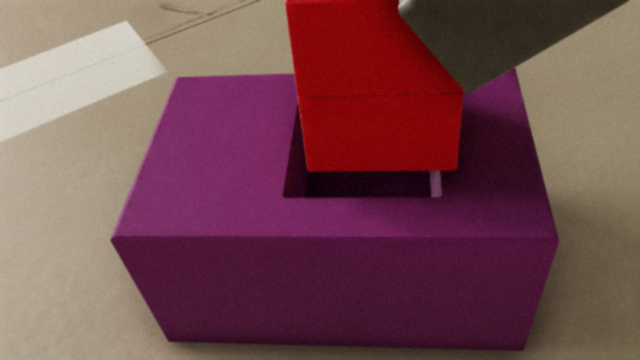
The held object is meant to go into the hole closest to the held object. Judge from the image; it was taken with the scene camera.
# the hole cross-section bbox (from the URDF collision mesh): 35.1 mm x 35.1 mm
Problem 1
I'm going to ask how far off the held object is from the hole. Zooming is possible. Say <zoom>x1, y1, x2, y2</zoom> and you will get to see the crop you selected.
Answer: <zoom>220, 0, 540, 320</zoom>
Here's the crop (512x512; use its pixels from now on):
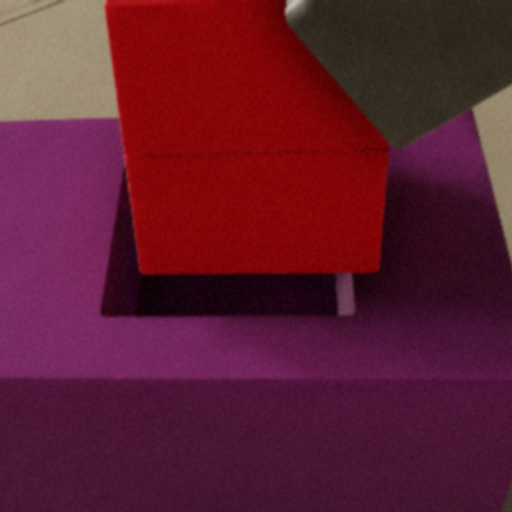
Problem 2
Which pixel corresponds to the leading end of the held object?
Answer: (259, 203)
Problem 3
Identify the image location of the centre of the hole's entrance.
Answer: (228, 228)
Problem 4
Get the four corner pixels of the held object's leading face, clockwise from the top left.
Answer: (161, 146), (362, 141), (379, 273), (139, 275)
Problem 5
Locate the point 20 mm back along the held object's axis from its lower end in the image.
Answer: (256, 80)
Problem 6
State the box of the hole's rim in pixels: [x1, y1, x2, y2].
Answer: [99, 152, 355, 316]
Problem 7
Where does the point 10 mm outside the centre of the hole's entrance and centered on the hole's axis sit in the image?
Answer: (225, 177)
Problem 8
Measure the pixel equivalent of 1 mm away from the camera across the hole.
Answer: 4.5
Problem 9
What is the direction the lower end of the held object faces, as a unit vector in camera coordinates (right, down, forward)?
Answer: [0.09, 0.75, 0.66]
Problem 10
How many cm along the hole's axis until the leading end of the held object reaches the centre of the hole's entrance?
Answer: 0.48 cm
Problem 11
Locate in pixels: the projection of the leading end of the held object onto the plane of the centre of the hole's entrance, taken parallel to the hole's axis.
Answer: (259, 227)
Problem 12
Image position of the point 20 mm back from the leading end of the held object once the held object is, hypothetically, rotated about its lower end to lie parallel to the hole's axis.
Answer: (256, 87)
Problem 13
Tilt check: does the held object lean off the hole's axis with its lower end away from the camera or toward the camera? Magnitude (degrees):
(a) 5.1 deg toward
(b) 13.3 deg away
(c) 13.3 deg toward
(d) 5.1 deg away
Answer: a
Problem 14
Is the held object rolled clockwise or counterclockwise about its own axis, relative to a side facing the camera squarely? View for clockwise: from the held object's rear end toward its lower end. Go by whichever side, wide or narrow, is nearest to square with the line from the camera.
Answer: Clockwise
